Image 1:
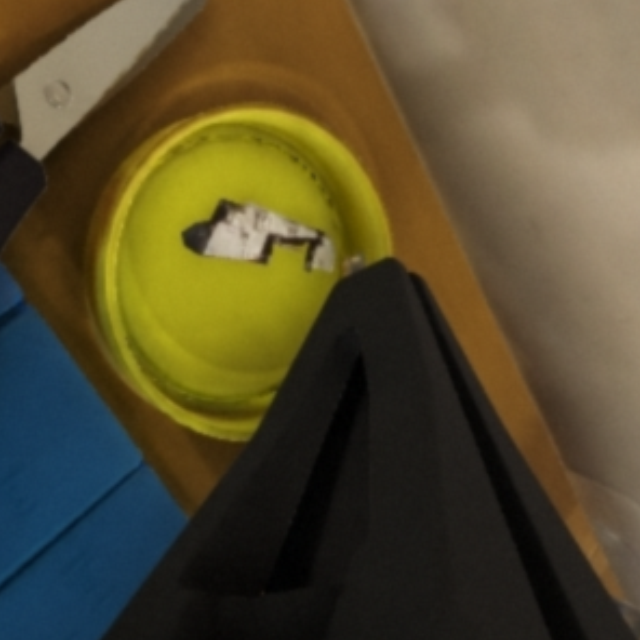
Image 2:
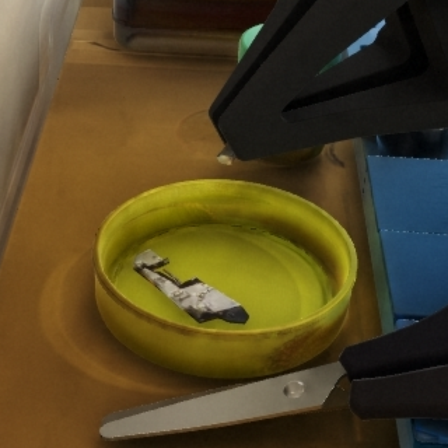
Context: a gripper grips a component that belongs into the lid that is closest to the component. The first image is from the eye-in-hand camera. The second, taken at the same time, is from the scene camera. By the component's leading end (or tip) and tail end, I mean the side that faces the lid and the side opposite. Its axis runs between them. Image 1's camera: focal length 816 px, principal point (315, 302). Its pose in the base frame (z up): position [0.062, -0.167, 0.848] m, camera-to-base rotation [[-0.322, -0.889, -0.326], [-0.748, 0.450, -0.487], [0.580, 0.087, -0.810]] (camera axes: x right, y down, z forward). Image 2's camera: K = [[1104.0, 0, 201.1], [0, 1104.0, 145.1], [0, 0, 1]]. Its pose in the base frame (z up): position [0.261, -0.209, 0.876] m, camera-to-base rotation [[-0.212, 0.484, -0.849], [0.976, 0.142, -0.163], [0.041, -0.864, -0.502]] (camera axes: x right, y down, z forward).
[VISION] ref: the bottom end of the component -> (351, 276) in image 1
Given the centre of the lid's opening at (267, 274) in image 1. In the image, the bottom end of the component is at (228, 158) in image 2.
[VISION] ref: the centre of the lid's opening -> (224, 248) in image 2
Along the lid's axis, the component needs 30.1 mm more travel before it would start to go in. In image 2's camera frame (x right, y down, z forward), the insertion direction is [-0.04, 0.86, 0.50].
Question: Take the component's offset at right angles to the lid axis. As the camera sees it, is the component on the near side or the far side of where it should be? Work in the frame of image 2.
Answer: the near side
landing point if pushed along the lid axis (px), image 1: (266, 268)
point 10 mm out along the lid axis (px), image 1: (293, 277)
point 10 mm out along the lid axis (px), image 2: (226, 218)
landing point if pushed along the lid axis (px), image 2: (222, 251)
